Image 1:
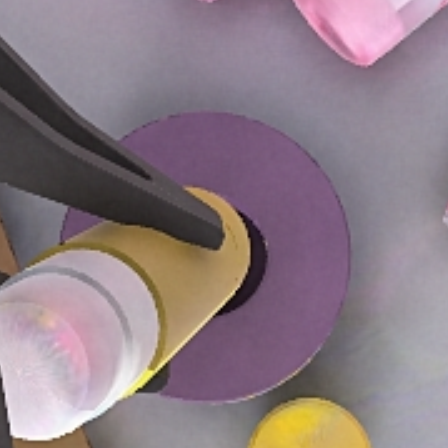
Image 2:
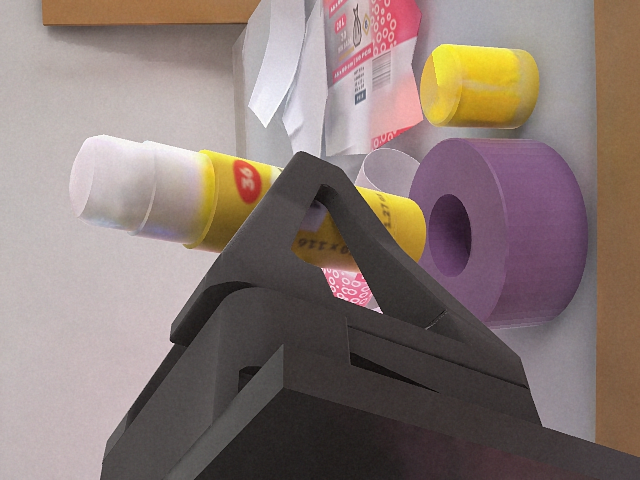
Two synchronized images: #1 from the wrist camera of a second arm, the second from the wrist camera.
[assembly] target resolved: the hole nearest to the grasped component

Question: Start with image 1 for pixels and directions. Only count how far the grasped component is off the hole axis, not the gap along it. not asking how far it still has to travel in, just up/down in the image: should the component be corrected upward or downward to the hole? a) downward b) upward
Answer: b

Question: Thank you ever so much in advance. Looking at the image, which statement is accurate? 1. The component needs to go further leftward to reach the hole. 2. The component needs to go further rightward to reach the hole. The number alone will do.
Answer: 2

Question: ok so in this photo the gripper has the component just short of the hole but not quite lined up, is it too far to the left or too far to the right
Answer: too far to the left

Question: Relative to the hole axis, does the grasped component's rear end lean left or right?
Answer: Left

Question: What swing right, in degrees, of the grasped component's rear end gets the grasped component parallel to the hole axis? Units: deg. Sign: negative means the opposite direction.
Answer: 9.2

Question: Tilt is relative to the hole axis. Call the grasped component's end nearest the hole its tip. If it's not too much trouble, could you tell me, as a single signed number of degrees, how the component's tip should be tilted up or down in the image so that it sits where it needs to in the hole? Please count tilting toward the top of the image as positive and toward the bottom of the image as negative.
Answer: -15.8°

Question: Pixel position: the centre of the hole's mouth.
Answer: (204, 254)

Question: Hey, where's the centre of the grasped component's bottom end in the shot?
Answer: (189, 248)

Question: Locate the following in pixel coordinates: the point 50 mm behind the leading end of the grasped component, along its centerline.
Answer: (118, 299)

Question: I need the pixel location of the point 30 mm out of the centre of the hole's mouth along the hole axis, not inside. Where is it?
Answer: (195, 237)

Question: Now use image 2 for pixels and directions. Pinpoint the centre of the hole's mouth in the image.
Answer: (448, 235)

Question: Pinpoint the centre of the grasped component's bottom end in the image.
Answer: (399, 238)

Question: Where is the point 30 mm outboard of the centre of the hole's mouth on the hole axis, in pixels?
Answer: (362, 239)

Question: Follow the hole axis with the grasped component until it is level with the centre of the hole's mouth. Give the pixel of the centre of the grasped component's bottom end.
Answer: (452, 235)

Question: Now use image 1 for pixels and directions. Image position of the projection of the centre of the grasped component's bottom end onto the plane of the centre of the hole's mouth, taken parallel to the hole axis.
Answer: (195, 258)
